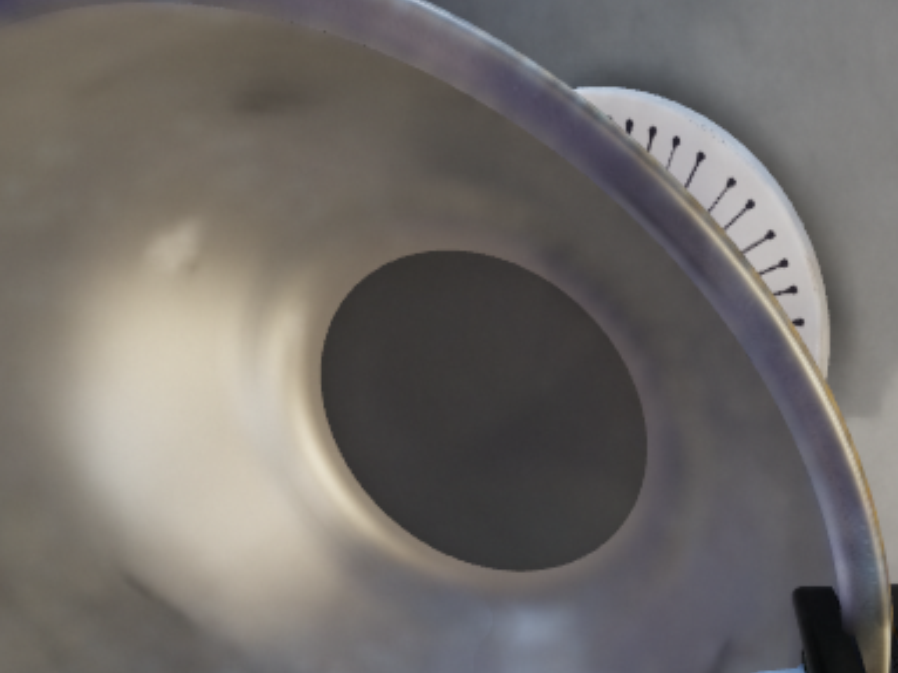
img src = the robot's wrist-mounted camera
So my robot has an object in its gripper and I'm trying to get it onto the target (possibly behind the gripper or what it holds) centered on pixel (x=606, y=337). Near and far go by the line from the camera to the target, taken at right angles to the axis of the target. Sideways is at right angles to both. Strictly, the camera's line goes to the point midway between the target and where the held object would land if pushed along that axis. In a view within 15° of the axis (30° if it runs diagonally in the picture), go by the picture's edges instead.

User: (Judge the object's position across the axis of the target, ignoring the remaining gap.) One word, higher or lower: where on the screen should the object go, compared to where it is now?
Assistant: higher
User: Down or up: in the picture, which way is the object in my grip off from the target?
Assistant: down
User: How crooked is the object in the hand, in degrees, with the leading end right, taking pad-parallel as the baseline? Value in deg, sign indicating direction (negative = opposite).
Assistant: 13.7
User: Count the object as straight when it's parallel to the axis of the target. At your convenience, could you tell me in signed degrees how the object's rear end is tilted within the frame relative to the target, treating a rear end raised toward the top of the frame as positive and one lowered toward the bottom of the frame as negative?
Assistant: -8.2°
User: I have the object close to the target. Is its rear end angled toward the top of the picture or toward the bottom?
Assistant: Bottom
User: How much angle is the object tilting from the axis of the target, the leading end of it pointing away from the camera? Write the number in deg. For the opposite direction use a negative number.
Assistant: 4.4
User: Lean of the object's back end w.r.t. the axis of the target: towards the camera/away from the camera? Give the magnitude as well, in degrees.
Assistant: 4.4° towards
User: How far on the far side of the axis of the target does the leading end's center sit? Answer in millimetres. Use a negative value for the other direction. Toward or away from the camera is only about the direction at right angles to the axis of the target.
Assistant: 28.1
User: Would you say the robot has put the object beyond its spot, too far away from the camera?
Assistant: Yes
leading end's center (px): [482, 424]
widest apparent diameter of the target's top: 465 px
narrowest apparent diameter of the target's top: 389 px
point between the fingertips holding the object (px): [846, 634]
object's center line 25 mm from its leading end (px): [437, 475]
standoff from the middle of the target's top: 21.5 mm
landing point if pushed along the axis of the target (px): [527, 395]
